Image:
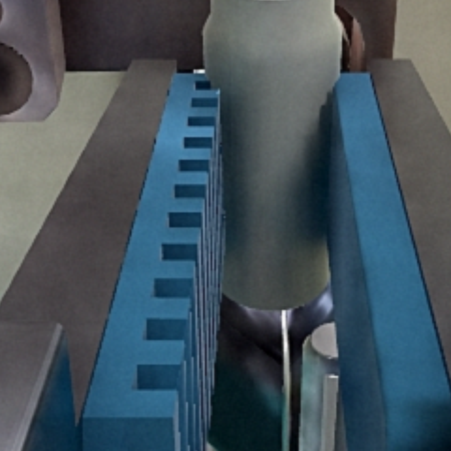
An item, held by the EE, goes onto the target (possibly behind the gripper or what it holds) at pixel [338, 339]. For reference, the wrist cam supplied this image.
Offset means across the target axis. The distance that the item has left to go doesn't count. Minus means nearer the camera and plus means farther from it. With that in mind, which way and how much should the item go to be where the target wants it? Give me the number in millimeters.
+4.9 mm
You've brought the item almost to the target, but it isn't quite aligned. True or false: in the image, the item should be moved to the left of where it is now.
False
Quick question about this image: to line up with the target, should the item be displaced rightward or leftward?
It should be displaced rightward.
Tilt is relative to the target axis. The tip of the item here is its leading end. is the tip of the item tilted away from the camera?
yes
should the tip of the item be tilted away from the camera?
no
